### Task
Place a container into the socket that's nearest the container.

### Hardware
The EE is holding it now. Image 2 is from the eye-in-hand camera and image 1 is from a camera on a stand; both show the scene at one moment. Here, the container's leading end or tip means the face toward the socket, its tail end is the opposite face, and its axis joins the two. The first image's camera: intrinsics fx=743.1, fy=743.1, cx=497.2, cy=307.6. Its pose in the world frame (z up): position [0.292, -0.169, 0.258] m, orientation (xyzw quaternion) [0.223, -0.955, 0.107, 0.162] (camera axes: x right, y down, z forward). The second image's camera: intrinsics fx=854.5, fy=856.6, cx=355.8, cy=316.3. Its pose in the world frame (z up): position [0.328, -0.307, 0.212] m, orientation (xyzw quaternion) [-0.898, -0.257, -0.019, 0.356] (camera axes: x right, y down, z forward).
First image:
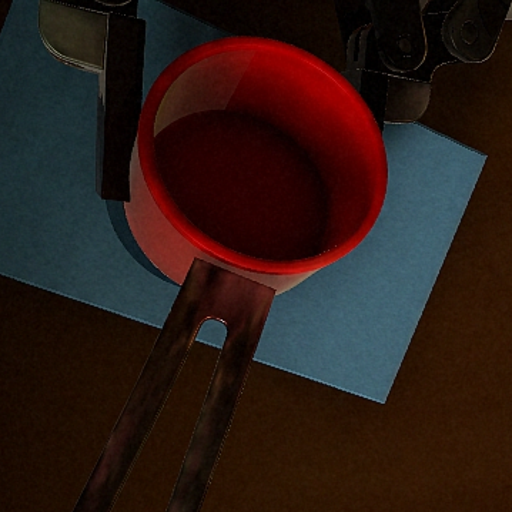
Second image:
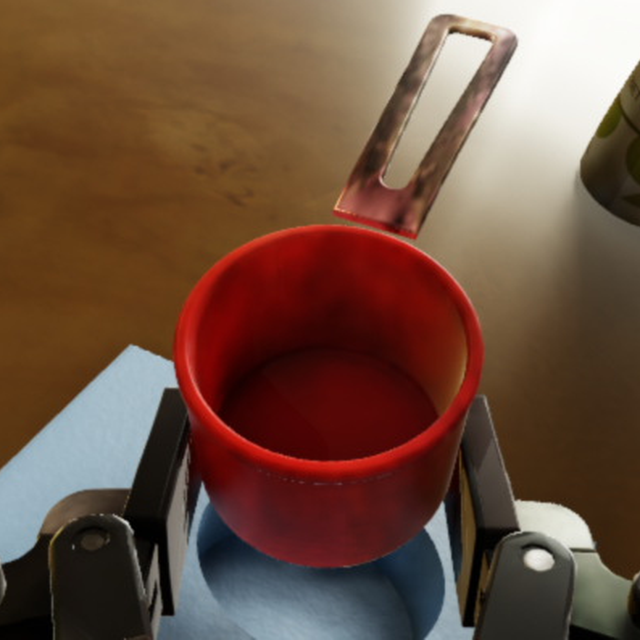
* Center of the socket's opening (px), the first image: [213, 196]
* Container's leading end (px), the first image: [235, 202]
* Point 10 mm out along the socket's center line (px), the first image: [210, 196]
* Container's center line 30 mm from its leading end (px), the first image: [266, 162]
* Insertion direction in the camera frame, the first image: [-0.28, -0.16, 0.95]
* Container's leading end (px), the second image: [327, 446]
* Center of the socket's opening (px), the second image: [324, 553]
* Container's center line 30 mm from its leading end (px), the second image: [328, 357]
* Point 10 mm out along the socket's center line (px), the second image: [336, 520]
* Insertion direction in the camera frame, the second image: [-0.28, 0.81, 0.51]
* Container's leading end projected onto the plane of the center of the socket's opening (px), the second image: [291, 545]
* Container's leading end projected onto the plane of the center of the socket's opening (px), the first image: [240, 200]

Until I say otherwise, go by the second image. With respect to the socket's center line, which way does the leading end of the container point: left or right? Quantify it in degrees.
Right, 8.6 degrees

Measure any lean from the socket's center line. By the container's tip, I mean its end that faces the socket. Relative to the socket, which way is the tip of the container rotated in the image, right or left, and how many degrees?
Right, 8.6 degrees

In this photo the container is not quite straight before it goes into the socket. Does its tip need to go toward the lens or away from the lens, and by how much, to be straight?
Toward the lens, 22.8°

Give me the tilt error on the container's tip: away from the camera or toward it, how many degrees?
Away from the camera, 22.8°

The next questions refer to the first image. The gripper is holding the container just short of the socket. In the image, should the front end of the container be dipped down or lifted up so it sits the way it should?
up

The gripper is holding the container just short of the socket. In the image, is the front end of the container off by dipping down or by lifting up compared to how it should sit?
down

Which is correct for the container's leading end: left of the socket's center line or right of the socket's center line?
Right

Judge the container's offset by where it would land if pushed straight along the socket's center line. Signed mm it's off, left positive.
-7 mm
